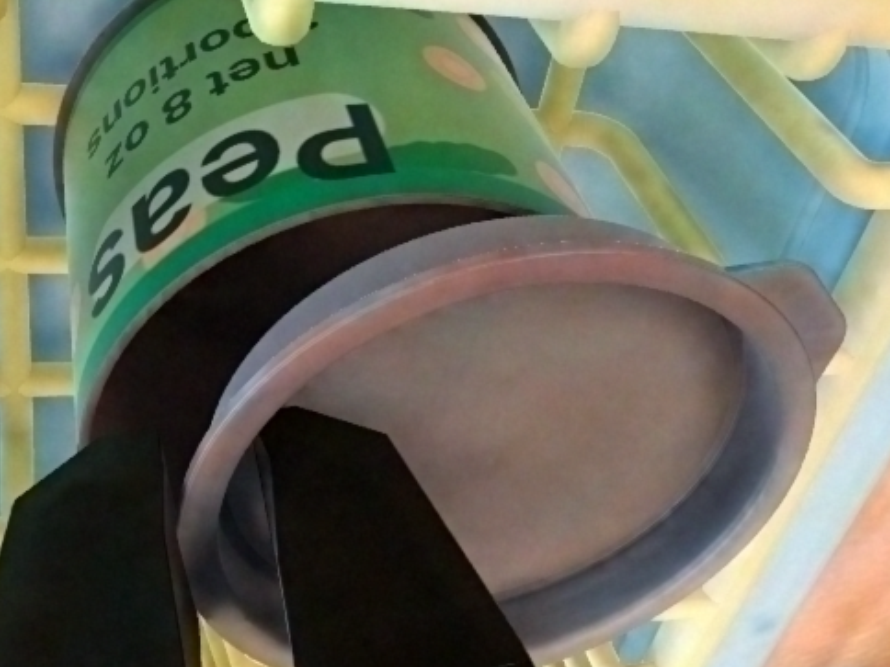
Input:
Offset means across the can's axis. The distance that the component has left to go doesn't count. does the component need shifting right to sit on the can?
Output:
no
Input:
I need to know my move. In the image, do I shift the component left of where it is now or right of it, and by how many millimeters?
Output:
Left of it, 10.5 mm
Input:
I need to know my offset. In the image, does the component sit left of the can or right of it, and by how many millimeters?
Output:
Right of it, 10.5 mm
